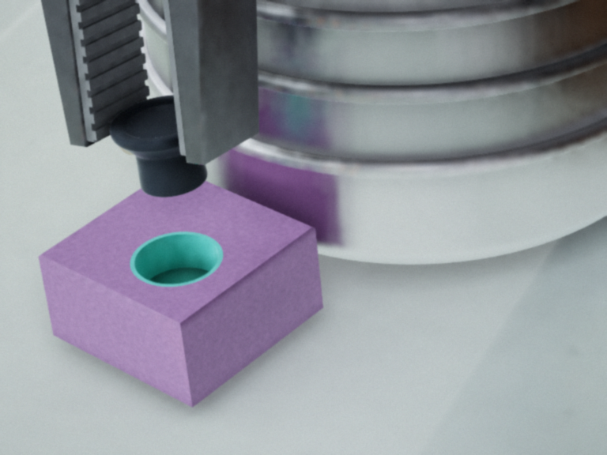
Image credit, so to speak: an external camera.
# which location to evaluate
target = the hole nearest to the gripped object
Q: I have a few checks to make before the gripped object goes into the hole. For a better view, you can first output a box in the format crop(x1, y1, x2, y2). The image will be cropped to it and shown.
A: crop(50, 70, 320, 340)
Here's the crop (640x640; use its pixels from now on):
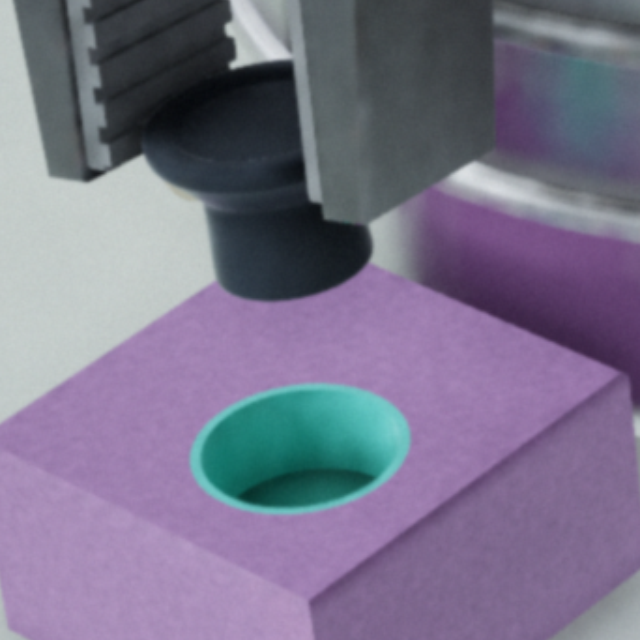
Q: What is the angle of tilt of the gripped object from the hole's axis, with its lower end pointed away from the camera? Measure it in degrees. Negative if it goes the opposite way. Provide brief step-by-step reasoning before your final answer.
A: Lower end at (294, 262)
10 mm back along its center line: (276, 175)
If it were straight, that would be at (282, 179)
The difference has a component of 5.3 px away from the camera
At about 5.35 px/mm, that's 5.3 / 5.35 = 1.0 mm
Its rear end leans asin(1.0 / 10) = 6° that way, so its lower end points toward the camera
Answer: -6
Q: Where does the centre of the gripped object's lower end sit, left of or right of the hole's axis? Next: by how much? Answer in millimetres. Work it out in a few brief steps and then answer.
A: Lower end at (294, 262), hole at (300, 447)
Gap along the axis ≈ 22.2 mm
Pushed straight in, it lands at (320, 441)
Its miss has a component of 20.8 px right
Scale that way ≈ 9.7 px/mm
Offset = 20.8 / 9.7 = 2.1 mm
Answer: 2.1 mm right
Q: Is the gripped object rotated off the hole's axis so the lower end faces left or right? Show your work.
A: Lower end at (294, 262)
10 mm back along its center line: (276, 175)
If it were straight, that would be at (282, 179)
The difference has a component of 6.1 px left
At about 10.04 px/mm, that's 6.1 / 10.04 = 0.6 mm
Its rear end leans asin(0.6 / 10) = 3° that way, so its lower end points right
Answer: right
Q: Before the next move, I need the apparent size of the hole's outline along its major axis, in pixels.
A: 201
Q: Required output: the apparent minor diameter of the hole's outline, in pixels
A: 116
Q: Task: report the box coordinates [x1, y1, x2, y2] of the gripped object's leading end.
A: [215, 223, 374, 303]
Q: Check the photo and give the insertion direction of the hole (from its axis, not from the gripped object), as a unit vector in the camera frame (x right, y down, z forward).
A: [0.08, 0.82, 0.57]
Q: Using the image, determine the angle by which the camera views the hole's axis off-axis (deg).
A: 55
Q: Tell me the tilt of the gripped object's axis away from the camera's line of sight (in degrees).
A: 63
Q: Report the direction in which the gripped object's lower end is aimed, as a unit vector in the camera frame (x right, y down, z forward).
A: [0.16, 0.86, 0.49]
